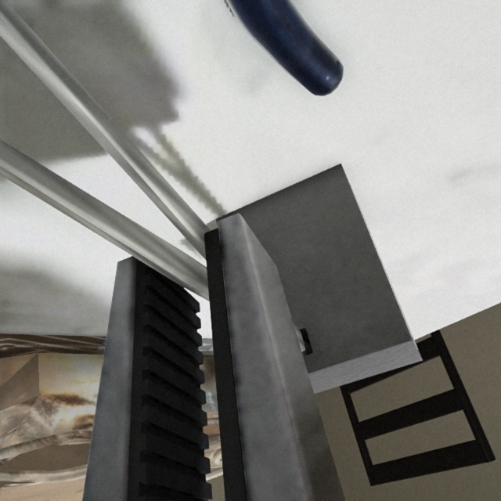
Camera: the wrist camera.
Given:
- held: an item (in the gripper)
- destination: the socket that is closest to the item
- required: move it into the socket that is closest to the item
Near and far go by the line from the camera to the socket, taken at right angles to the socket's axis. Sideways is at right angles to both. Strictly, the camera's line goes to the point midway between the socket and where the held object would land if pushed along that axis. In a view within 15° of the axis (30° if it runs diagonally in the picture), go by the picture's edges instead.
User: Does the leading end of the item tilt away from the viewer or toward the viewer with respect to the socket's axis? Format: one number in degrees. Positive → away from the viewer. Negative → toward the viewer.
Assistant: -3

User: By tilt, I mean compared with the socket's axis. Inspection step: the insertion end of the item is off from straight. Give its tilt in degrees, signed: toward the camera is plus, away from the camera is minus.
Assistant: 3°

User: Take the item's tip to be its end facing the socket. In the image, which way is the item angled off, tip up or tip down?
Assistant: Tip down
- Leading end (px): (299, 342)
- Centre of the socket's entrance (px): (301, 342)
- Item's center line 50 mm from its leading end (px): (232, 287)
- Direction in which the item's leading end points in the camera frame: [0.41, 0.42, 0.81]
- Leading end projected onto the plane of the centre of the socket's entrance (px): (301, 343)
